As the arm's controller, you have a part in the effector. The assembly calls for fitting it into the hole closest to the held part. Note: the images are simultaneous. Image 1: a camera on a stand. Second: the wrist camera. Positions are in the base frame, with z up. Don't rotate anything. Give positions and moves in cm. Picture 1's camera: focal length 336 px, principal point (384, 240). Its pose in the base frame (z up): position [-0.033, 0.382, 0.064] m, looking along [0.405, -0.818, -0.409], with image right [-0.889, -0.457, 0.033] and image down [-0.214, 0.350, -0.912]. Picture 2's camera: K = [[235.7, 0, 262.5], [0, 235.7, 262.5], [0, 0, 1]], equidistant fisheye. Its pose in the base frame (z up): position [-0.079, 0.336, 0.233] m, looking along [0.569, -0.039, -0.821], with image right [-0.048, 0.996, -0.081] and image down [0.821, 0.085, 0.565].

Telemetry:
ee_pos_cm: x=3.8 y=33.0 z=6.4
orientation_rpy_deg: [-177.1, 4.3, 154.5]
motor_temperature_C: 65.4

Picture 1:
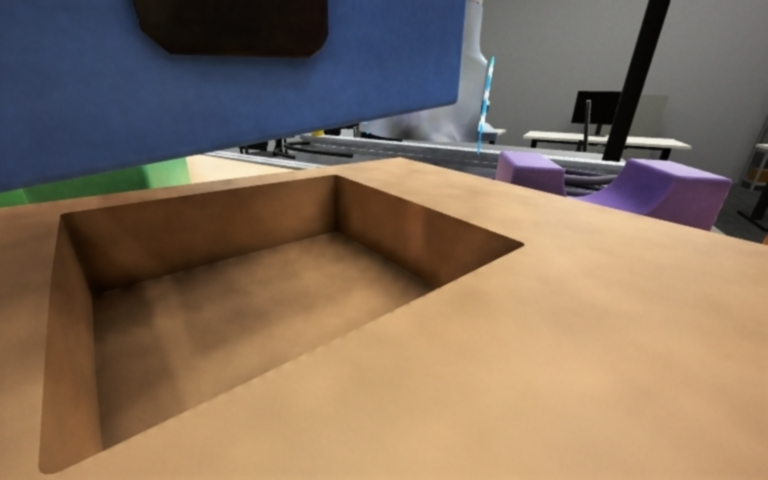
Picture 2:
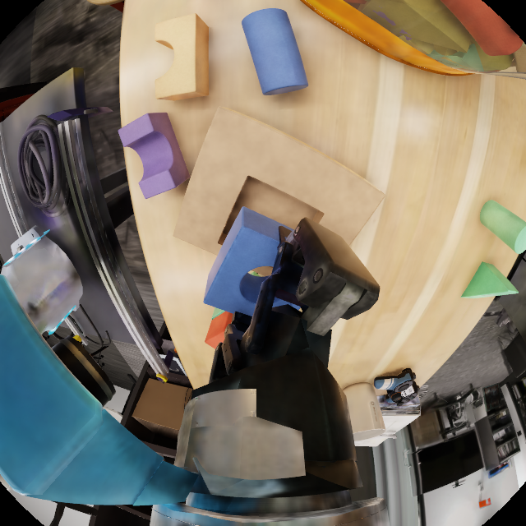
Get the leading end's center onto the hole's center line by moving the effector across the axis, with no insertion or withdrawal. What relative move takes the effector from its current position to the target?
x=-1.8 y=0.2 z=0.0
